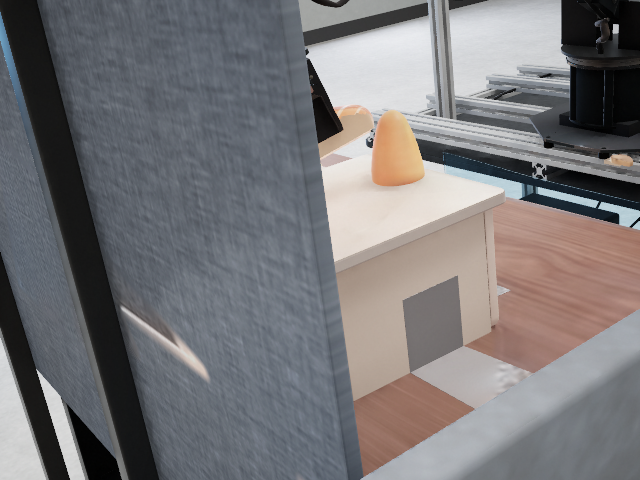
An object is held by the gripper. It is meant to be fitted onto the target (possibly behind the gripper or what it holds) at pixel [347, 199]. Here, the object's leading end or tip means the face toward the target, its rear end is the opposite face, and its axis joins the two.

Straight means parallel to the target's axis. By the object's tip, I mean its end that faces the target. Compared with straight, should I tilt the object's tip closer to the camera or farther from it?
Farther from the camera.
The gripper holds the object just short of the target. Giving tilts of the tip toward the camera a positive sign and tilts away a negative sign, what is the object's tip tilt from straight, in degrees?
+14°
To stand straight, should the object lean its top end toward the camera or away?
toward
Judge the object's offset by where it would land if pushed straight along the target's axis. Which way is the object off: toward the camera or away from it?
Away from the camera, 11.1 mm.
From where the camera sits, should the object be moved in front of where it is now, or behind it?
in front
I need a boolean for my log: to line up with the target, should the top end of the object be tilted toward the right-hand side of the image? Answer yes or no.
yes
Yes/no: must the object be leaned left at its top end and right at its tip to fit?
no
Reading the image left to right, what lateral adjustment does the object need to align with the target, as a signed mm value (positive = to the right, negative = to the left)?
+1.1 mm
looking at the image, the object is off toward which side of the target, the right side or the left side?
the left side
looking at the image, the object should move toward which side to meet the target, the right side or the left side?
the right side
